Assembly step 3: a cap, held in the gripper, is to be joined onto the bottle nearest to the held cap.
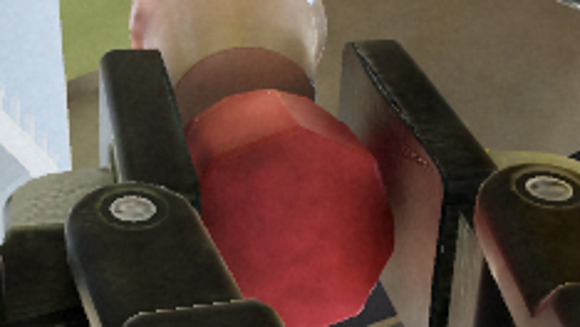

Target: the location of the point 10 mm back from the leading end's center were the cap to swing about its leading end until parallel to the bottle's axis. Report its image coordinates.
(269,242)
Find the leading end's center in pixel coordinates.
(259,189)
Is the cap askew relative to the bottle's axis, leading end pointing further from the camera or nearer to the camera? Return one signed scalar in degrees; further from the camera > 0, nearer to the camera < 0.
13.4
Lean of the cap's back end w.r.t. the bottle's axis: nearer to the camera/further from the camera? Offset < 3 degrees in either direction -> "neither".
Nearer
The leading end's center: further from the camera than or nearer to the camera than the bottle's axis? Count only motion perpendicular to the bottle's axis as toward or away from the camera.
Further
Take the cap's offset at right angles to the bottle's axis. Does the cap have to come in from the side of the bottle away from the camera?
Yes
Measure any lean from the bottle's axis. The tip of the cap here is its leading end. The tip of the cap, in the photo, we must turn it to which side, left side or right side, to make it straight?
right
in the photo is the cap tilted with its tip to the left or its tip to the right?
left
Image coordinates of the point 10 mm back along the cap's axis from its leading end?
(278,222)
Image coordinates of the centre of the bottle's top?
(243,110)
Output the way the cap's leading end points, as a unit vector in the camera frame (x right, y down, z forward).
[-0.07, -0.24, 0.97]
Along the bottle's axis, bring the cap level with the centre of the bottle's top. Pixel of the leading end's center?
(251,145)
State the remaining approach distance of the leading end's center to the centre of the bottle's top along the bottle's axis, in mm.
9.2 mm
